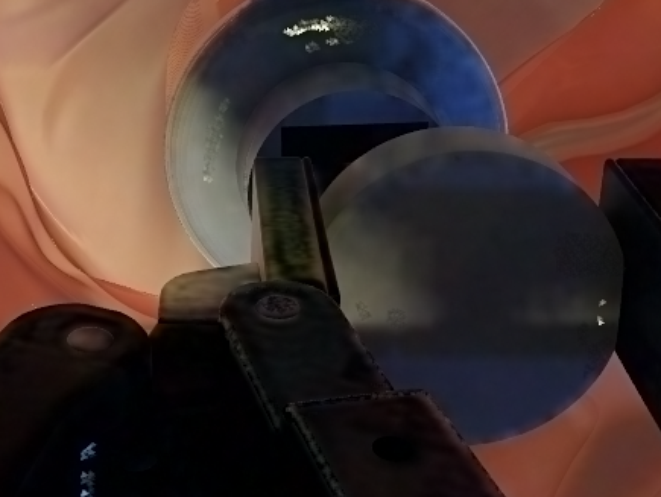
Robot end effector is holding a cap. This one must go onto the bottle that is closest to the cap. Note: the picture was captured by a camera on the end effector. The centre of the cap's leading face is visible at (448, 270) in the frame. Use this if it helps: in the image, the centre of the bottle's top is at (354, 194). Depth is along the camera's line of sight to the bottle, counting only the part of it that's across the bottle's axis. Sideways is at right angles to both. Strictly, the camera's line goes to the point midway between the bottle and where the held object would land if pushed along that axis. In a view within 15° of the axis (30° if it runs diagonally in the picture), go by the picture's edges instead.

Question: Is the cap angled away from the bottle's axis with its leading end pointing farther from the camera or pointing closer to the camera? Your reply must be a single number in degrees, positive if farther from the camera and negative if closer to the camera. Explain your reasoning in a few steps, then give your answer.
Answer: If it were straight, the cap would be seen about 23° from end-on
It's seen about 25° from end-on
Its tail end leans 25 - 23 = 2° farther from the camera, so its leading end points closer to the camera
Answer: -2
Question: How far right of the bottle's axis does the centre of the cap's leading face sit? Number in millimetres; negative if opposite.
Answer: 6.4
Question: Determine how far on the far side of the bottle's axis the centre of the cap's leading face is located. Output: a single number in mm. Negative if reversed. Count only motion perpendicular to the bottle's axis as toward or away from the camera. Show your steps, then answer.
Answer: Leading end at (448, 270), bottle at (354, 194)
Gap along the axis ≈ 19.9 mm
Pushed straight on, it lands at (420, 222)
Its miss has a component of 54.5 px farther from the camera
Scale that way ≈ 6.53 px/mm
Offset = 54.5 / 6.53 = 8.3 mm
Answer: 8.3
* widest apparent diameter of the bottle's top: 217 px
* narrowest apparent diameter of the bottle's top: 200 px
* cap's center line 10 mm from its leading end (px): (464, 301)
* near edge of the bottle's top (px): (305, 101)
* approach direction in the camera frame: [0.04, -0.25, 0.97]
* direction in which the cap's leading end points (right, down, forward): [0.05, -0.28, 0.96]
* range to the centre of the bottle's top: 19.1 cm
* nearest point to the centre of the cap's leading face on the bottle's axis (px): (375, 239)
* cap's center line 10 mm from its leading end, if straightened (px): (464, 299)
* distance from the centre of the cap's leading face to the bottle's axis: 10.5 mm
